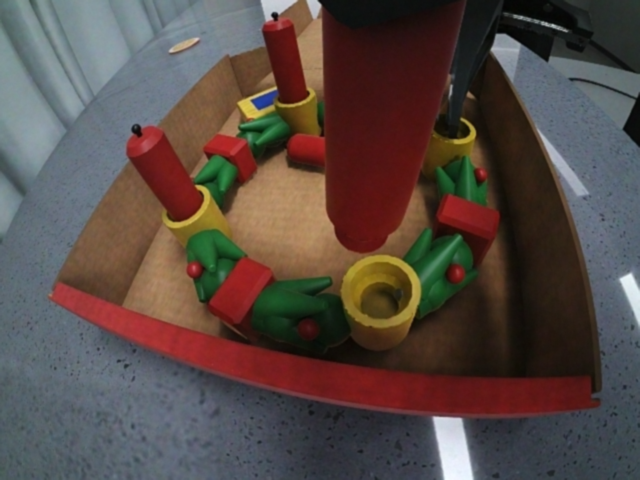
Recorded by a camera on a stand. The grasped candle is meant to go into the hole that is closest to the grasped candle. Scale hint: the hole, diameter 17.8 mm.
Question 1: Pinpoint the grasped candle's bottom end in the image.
[361, 232]

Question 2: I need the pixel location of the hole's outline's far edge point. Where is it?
[380, 261]

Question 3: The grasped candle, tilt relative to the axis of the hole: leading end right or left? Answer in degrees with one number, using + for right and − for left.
-7

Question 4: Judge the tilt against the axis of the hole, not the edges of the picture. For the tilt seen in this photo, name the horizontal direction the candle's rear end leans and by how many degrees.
Right, 7°

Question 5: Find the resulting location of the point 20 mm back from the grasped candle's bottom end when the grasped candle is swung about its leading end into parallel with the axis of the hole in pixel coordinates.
[356, 166]

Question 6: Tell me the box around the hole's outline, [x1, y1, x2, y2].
[349, 262, 412, 318]

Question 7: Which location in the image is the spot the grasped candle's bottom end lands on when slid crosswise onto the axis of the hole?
[384, 241]

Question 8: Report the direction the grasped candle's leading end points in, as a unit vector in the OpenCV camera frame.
[0.02, 0.50, 0.86]

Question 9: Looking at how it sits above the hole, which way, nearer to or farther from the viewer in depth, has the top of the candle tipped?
Toward the viewer

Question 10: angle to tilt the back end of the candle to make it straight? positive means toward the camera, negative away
-4°

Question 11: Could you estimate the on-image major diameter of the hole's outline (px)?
62

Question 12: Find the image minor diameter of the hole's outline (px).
57

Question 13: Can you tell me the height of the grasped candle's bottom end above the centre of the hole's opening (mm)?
25.2

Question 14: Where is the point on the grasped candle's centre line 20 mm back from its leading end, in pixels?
[370, 172]

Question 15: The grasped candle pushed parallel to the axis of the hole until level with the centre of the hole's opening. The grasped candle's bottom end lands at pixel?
[363, 281]

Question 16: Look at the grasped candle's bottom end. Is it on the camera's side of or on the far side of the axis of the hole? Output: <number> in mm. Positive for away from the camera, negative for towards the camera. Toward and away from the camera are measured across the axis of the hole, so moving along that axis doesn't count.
2.4

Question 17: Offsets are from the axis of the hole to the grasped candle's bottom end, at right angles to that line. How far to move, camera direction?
2.4 mm toward the camera.

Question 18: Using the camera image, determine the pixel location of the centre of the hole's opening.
[381, 289]
